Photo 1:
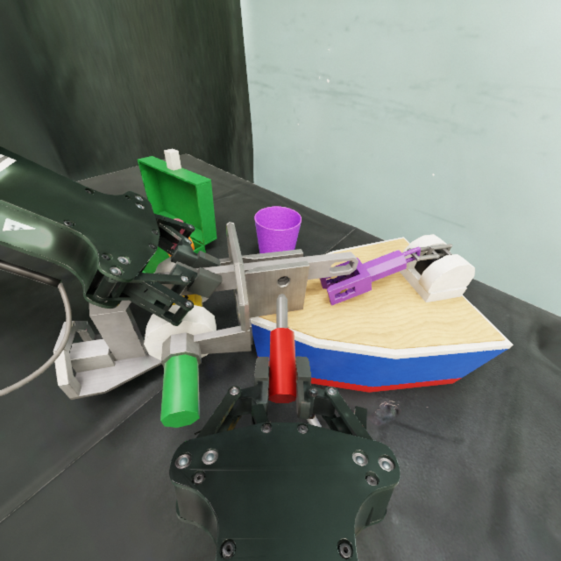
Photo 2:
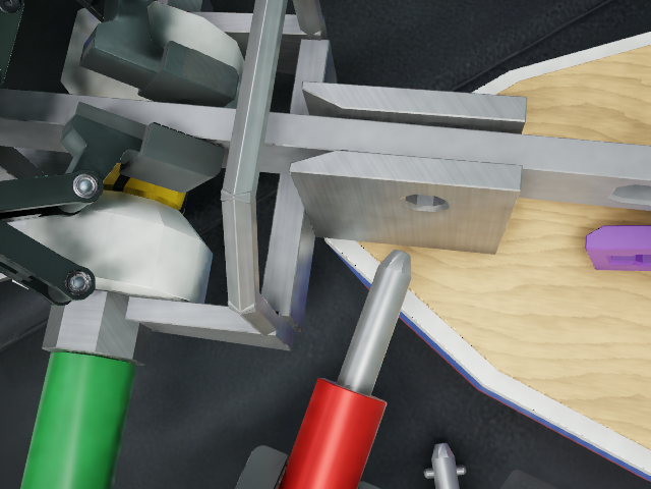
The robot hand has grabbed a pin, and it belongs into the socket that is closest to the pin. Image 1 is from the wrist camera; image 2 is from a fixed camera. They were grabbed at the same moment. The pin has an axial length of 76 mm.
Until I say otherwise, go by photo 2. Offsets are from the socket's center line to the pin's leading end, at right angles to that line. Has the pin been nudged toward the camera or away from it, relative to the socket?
Away from it
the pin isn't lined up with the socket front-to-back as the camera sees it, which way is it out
back, away from the camera
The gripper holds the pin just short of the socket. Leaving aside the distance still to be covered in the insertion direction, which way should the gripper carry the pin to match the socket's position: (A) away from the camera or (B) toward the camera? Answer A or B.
B
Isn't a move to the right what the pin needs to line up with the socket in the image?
Yes
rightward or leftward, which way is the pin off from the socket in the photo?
leftward
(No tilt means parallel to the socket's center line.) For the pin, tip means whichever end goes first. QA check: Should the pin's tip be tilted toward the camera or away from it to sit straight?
The tip should be tilted 6° away from the camera.
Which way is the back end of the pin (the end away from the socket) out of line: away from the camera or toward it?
Away from the camera
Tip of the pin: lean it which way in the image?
Left
